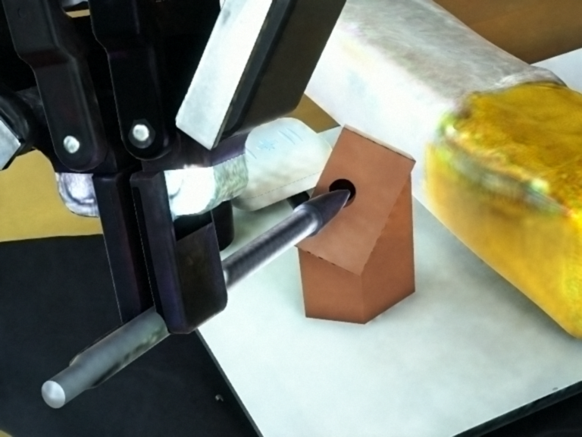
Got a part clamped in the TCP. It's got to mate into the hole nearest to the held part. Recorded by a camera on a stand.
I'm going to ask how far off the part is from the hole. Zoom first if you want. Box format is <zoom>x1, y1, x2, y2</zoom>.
<zoom>290, 150, 390, 250</zoom>
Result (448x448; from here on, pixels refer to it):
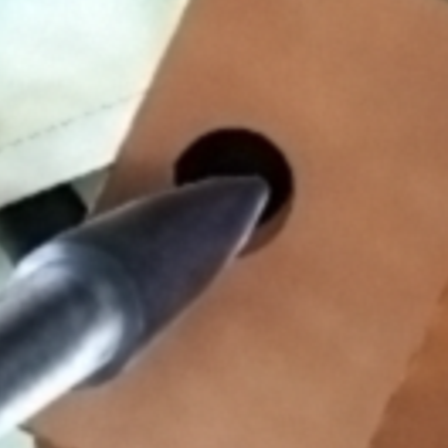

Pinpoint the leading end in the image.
(256, 189)

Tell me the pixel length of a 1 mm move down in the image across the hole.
14.2

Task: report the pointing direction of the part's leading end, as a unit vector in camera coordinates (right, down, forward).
[0.45, -0.29, 0.84]

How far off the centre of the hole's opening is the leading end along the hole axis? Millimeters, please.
Unclear from nearly end-on: roughly 0 to 26 mm. A look from the side would help.

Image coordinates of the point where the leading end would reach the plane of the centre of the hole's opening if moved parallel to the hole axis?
(256, 187)

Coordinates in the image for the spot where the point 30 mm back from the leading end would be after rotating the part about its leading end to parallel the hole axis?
(251, 233)

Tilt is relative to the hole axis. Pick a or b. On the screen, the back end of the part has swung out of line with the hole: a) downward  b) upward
a

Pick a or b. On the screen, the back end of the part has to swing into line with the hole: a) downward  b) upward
b

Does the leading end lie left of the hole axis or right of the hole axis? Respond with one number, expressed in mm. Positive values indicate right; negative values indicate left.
1.8

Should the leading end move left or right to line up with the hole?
left

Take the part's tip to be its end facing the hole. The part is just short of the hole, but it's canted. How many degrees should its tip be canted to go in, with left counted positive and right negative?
+23°

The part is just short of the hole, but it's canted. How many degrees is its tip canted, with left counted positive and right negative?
-23°

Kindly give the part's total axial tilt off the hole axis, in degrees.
26°

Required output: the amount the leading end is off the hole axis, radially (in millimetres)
1.9 mm
